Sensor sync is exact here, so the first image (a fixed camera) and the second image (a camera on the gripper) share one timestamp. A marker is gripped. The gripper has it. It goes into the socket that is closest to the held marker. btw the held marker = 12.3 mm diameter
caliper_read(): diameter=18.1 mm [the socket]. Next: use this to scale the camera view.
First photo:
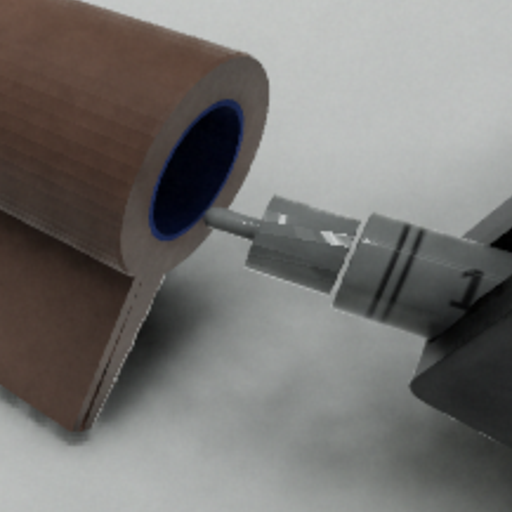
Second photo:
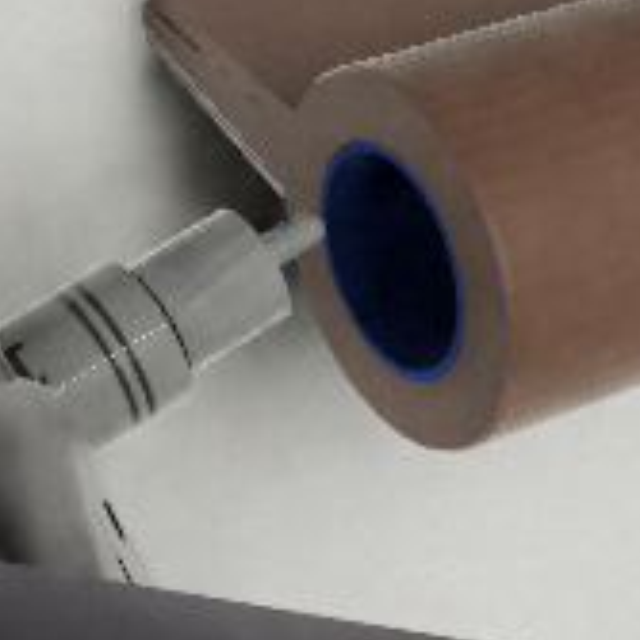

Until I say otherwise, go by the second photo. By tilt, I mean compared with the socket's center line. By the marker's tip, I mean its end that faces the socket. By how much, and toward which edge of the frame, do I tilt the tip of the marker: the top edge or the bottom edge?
13° toward the bottom edge

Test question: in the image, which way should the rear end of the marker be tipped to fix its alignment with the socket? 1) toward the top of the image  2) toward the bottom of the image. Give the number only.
1

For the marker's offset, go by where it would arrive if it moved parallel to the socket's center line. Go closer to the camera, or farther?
Closer.

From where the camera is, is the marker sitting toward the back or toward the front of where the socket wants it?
back

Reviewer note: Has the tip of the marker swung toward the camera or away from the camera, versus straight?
The tip has swung 8° toward the camera.

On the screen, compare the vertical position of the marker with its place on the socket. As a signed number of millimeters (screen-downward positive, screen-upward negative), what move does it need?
+4.6 mm

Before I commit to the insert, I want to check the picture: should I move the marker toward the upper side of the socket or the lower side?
Move it toward the lower side in the picture.
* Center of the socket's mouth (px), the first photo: [197, 172]
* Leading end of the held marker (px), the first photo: [203, 214]
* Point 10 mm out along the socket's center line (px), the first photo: [272, 203]
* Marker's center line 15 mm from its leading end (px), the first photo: [335, 255]
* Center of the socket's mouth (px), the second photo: [388, 261]
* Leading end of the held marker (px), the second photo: [322, 220]
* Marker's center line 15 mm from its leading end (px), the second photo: [165, 316]
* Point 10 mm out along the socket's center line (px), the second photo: [281, 296]
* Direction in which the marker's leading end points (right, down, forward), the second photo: [0.83, -0.47, 0.30]
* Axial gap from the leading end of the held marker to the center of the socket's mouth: 3.9 mm
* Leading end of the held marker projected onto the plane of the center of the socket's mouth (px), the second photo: [363, 207]
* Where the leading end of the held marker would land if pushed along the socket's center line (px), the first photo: [175, 201]
